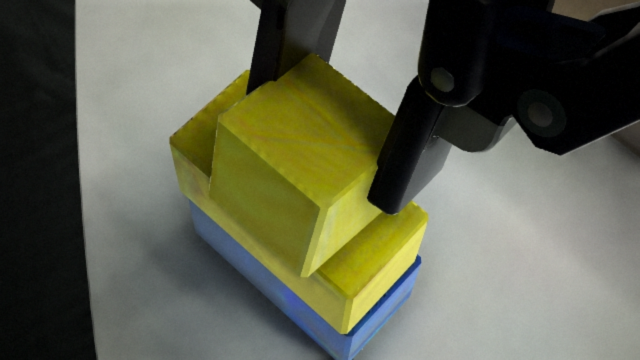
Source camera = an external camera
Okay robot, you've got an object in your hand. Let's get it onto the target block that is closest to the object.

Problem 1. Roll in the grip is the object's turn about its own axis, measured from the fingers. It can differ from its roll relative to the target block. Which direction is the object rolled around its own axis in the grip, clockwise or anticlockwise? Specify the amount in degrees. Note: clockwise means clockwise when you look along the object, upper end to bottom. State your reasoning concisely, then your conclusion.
Across its bottom, its midline runs from (250, 160) to (348, 243)
Square in the fingers, that would run from (249, 161) to (349, 241)
So it's rolled about 2° clockwise
Answer: 2° clockwise

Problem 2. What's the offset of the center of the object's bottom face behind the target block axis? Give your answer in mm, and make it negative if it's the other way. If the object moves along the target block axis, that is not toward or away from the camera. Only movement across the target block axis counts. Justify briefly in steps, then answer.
Bottom at (298, 201), target block at (297, 176)
Gap along the axis ≈ 5.7 mm
Pushed straight on, it lands at (298, 211)
Its miss has a component of 35.0 px toward the viewer
Scale that way ≈ 3.87 px/mm
Offset = 35.0 / 3.87 = 9.0 mm
Answer: -9.0

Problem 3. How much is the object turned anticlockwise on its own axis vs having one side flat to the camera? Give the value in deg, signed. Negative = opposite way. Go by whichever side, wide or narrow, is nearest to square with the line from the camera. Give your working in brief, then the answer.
Across its bottom, its midline runs from (250, 160) to (348, 243)
Square to the camera, that would run from (233, 183) to (363, 218)
So it's rolled about 31° clockwise
Answer: -31

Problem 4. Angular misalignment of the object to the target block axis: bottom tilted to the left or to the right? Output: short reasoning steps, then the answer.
Bottom at (298, 201)
20 mm back along its center line: (313, 146)
If it were straight, that would be at (299, 160)
The difference has a component of 13.4 px to the right
At about 4.8 px/mm, that's 13.4 / 4.8 = 2.8 mm
Its upper end leans asin(2.8 / 20) = 8° that way, so its bottom points to the left
Answer: left

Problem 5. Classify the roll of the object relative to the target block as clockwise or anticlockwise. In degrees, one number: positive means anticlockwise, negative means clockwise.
0

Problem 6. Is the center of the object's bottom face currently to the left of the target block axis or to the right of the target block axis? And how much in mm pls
0.4 mm right

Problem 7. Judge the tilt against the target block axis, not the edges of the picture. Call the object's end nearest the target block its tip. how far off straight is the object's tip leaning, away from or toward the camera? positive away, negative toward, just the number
-11°

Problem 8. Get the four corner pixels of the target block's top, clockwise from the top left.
(164, 138), (249, 64), (433, 215), (350, 301)

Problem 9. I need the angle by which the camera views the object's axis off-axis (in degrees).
37

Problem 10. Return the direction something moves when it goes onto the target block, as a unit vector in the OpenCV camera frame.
[-0.03, 0.44, 0.90]

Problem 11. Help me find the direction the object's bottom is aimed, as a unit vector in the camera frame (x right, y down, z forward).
[-0.17, 0.59, 0.79]
